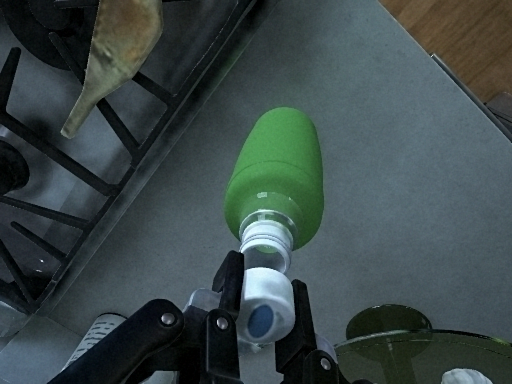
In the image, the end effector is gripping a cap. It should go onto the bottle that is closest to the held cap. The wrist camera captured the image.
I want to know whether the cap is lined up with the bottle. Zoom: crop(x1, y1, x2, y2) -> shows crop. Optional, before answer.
crop(190, 190, 320, 320)
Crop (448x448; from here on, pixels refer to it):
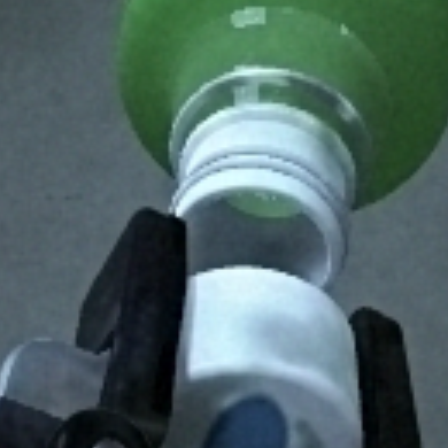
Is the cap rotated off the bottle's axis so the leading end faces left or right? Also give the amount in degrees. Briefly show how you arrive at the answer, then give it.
Leading end at [243, 351]
10 mm back along its center line: [243, 409]
If it were straight, that would be at [235, 409]
The difference has a component of 8.0 px right
At about 7.86 px/mm, that's 8.0 / 7.86 = 1.0 mm
Its rear end leans asin(1.0 / 10) = 6° that way, so its leading end points left
So: 6 deg left
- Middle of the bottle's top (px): [254, 256]
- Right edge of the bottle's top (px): [341, 270]
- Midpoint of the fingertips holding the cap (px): [239, 308]
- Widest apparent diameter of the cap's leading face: 221 px
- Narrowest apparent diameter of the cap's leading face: 163 px
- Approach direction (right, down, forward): [0.12, -0.47, 0.87]
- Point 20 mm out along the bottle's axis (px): [239, 356]
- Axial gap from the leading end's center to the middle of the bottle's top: 16.7 mm
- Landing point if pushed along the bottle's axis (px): [256, 269]
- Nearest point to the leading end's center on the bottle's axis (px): [241, 338]
